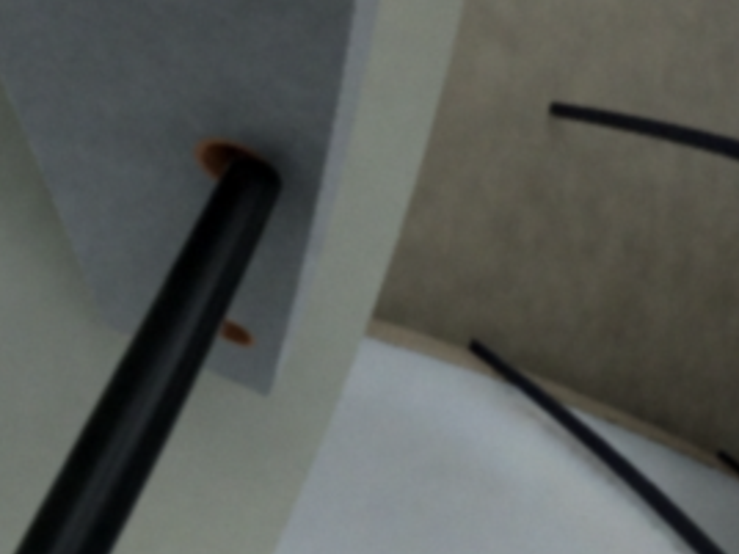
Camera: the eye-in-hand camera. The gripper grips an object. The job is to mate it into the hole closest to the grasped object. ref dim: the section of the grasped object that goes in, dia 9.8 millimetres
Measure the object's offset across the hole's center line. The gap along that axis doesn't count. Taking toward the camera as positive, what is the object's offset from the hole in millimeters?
4 mm
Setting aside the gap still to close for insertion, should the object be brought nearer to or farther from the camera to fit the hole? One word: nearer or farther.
farther
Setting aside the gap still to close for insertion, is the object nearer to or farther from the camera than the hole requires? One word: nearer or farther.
nearer
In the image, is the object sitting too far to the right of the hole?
Yes
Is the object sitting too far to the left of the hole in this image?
No
